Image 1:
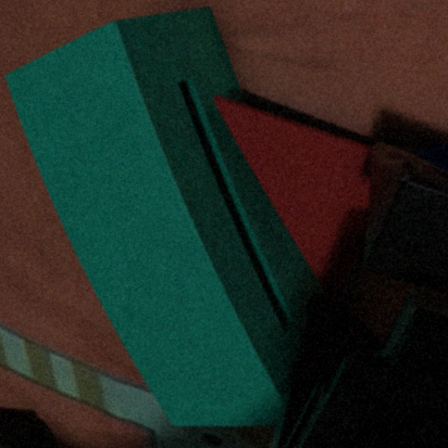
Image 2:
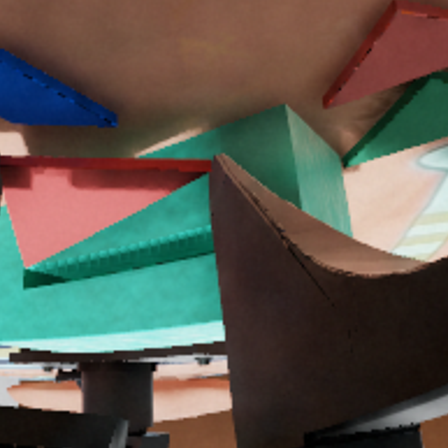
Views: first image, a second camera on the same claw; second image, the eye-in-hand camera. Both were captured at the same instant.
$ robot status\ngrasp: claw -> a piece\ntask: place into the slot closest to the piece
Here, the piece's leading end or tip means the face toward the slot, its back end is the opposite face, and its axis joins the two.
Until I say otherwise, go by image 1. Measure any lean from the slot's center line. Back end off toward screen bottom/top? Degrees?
Toward screen top, 8.6°
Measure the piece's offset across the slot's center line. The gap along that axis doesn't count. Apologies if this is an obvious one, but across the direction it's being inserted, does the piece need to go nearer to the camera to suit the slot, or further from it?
nearer
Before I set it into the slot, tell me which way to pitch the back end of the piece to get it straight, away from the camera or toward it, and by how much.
Toward the camera by 9.2°
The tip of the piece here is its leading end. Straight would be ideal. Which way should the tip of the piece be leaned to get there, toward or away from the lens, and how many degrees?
Away from the lens, 9.2°
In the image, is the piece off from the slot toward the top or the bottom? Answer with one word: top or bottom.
bottom
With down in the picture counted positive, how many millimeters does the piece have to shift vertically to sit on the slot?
-2 mm
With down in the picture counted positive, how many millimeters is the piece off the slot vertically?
2 mm
